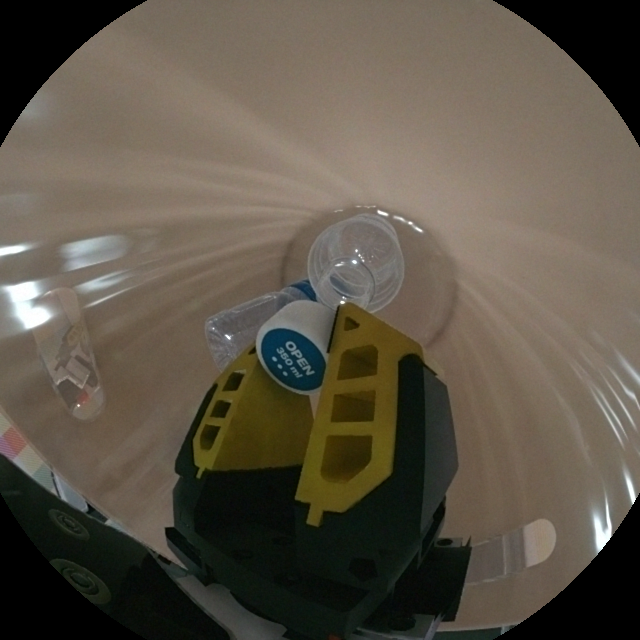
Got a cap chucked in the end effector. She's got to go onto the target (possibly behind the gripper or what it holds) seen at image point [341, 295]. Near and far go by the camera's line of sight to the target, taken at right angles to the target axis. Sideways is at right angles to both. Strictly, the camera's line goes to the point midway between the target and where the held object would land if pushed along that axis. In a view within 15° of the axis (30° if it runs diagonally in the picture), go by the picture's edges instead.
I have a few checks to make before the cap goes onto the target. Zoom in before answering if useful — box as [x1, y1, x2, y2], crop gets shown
[220, 260, 380, 420]
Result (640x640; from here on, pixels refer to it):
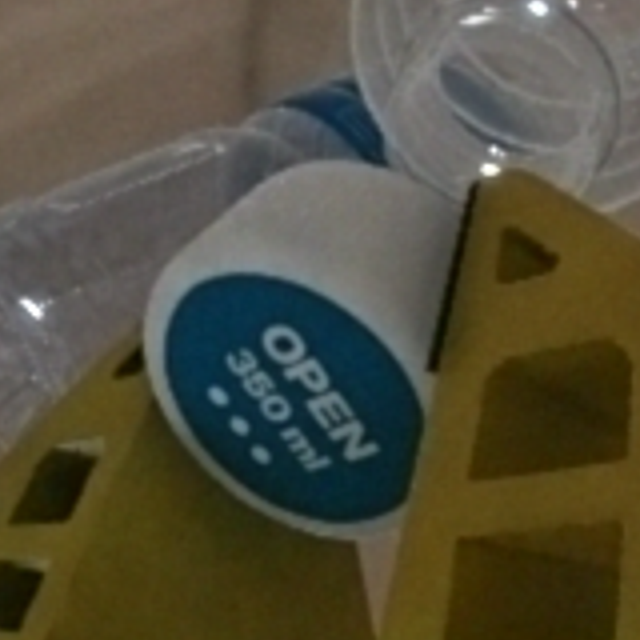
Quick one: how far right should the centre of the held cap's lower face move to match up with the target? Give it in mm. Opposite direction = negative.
2.5
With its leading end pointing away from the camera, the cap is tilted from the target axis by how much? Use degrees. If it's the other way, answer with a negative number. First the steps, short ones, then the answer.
If it were straight, the cap would be seen about 36° from end-on
It's seen about 41° from end-on
Its back end leans 41 - 36 = 5° away from the camera, so its leading end points toward the camera
=> -5
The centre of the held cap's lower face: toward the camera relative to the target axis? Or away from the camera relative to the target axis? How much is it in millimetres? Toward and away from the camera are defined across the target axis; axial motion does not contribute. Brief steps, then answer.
Leading end at (366, 315), target at (487, 142)
Gap along the axis ≈ 33.5 mm
Pushed straight on, it lands at (447, 172)
Its miss has a component of 45.5 px away from the camera
Scale that way ≈ 7.64 px/mm
Offset = 45.5 / 7.64 = 6.0 mm
=> Away, 6.0 mm
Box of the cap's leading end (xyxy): [225, 160, 526, 449]
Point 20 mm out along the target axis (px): (450, 214)
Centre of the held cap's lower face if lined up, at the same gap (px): (417, 279)
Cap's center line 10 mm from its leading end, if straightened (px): (332, 375)
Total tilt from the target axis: 9 deg
